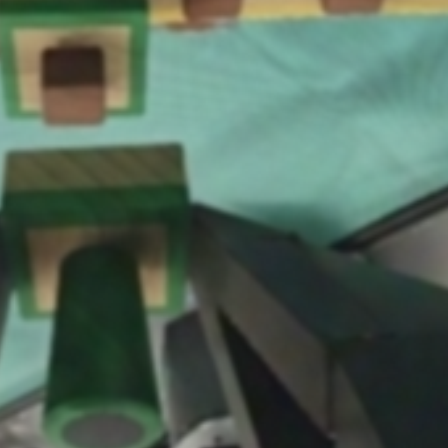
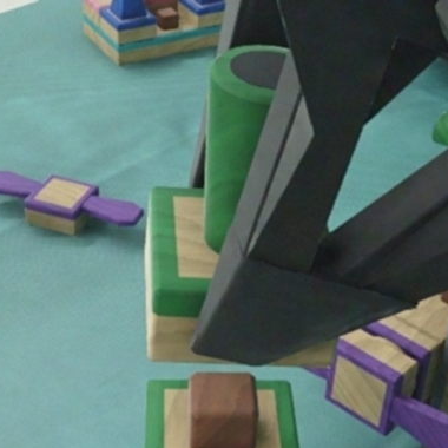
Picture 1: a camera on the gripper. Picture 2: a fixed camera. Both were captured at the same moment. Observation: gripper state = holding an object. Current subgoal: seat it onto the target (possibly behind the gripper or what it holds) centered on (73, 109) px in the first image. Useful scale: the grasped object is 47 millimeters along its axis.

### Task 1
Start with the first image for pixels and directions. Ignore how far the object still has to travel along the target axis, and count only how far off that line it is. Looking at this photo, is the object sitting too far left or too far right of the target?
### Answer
It's sitting too far right.
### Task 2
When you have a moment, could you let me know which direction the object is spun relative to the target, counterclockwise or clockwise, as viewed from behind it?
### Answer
Counterclockwise
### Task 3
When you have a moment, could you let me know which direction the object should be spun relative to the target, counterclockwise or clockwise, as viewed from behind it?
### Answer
Clockwise
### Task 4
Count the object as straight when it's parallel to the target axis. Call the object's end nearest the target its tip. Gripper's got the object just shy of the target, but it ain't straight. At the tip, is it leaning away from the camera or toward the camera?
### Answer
Away
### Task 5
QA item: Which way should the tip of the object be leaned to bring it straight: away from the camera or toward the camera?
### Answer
The tip should be leaned 4.3° toward the camera.
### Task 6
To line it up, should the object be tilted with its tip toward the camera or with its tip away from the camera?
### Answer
Tilt it 4.3° with its tip toward the camera.
